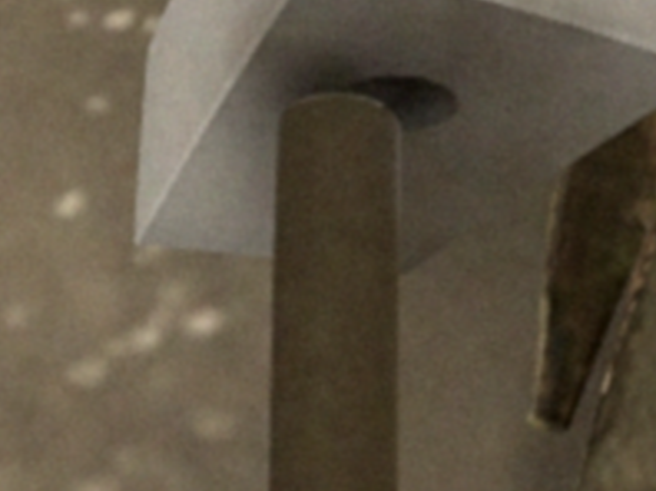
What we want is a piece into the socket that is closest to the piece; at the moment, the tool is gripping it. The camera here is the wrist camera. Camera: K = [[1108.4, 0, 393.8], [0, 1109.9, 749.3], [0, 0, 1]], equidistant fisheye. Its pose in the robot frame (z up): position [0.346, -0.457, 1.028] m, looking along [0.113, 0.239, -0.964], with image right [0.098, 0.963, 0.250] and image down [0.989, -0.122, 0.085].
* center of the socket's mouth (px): [395, 104]
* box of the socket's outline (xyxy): [332, 74, 458, 131]
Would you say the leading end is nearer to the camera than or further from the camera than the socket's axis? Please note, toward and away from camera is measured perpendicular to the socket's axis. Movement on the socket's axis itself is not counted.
nearer
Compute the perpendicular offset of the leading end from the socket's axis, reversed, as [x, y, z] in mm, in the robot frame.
[0.5, 5.3, -0.9]
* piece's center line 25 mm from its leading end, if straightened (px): [333, 393]
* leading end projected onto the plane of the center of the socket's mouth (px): [338, 93]
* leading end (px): [337, 117]
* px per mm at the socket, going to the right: 11.5
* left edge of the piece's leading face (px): [276, 118]
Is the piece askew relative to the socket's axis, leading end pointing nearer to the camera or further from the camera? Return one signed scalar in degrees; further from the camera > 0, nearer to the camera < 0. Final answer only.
+1
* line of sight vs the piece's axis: 61°
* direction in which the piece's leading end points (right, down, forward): [0.00, -1.00, -0.07]
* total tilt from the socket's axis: 1°
